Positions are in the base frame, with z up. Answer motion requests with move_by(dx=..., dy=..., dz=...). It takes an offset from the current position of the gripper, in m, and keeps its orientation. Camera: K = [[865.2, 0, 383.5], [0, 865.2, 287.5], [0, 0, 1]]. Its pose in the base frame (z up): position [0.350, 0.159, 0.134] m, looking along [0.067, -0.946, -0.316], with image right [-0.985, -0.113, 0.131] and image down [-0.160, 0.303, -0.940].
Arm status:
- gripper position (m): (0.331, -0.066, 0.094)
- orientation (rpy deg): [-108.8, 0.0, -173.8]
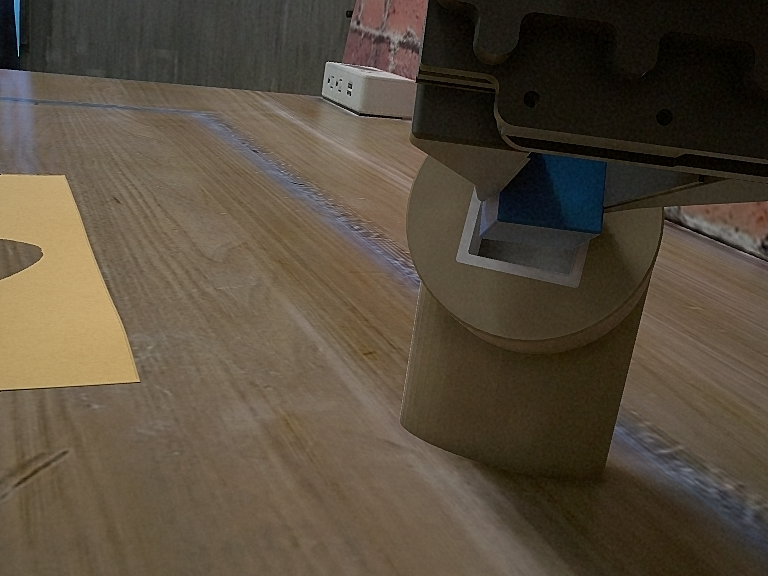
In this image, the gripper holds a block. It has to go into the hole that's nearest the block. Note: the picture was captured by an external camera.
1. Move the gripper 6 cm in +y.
move_by(dx=0.000, dy=0.060, dz=0.000)

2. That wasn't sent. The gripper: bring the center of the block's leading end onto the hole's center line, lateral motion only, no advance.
move_by(dx=0.000, dy=0.002, dz=-0.003)
